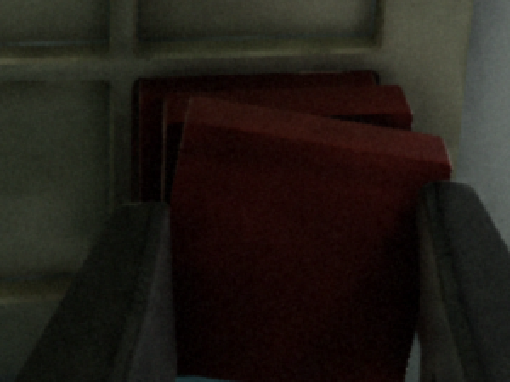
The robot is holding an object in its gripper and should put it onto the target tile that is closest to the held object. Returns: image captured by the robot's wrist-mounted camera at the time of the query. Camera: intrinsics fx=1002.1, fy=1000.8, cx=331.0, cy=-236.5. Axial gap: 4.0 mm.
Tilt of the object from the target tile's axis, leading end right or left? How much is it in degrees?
right, 6.4°
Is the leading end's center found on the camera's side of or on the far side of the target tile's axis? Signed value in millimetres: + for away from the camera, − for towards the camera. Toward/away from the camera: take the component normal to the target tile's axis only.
-2.2
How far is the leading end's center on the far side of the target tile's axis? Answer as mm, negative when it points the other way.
-2.2
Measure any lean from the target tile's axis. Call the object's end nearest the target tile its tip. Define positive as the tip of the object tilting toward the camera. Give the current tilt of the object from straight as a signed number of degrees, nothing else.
-7.3
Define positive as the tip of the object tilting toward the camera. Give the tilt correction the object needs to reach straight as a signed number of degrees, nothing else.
7.3
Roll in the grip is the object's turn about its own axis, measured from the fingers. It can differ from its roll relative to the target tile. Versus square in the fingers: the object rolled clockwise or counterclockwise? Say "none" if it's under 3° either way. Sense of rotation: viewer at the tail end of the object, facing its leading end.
clockwise
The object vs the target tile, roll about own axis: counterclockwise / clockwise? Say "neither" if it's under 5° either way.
clockwise
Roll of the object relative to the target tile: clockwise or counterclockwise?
clockwise
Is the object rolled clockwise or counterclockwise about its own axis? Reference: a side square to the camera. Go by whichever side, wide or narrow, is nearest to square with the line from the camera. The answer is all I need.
clockwise
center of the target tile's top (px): (286, 225)
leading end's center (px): (294, 233)
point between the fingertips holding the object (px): (295, 231)
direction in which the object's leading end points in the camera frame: [-0.04, -0.14, 0.99]
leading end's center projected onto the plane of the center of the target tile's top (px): (289, 206)
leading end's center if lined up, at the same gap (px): (291, 253)
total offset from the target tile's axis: 2.3 mm
